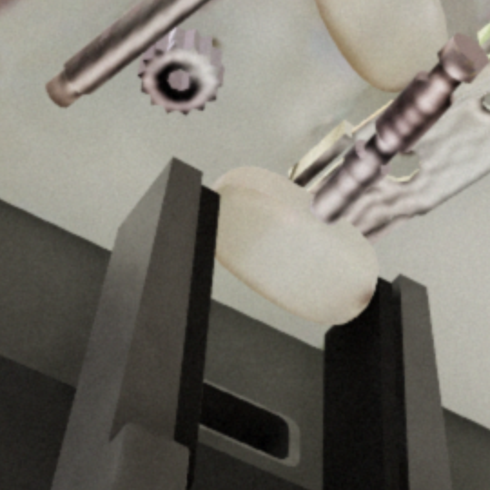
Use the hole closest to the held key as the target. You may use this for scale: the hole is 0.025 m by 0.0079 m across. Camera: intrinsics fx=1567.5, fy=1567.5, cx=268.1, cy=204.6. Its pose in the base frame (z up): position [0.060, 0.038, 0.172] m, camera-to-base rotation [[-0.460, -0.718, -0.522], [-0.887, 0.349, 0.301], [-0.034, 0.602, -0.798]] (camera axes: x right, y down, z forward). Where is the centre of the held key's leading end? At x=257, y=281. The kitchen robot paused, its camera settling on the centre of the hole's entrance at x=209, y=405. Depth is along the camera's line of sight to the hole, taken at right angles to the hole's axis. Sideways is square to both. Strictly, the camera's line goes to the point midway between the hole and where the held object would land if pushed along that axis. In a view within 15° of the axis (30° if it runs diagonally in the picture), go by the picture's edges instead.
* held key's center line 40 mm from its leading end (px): x=458, y=58
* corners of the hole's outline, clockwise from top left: x=128, y=348, x=289, y=420, x=288, y=463, x=122, y=390
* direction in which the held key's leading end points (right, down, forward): [-0.56, 0.64, 0.53]
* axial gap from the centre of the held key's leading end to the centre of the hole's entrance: 22.3 mm
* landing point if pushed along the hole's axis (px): x=170, y=391
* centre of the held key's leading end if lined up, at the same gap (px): x=297, y=297

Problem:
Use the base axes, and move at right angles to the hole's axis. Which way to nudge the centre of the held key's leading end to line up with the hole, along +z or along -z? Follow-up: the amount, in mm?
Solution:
-z, 0.6 mm

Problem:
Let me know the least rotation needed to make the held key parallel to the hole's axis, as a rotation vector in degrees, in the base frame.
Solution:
[1, 1, 3]

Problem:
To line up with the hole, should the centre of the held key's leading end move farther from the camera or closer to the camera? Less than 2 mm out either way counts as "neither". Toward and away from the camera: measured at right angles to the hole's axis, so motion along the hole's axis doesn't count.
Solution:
farther

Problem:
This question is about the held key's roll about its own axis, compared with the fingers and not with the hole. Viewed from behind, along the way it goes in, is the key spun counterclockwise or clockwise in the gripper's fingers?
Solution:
clockwise

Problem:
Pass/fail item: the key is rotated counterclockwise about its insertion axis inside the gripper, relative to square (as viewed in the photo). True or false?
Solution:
False

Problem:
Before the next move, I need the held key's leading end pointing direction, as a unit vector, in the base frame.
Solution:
[-0.48, 0.88, -0.02]

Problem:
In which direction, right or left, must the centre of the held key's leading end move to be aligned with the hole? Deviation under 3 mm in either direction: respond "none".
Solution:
right

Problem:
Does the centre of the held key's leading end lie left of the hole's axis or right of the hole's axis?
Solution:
left

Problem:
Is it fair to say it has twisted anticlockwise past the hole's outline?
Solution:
No
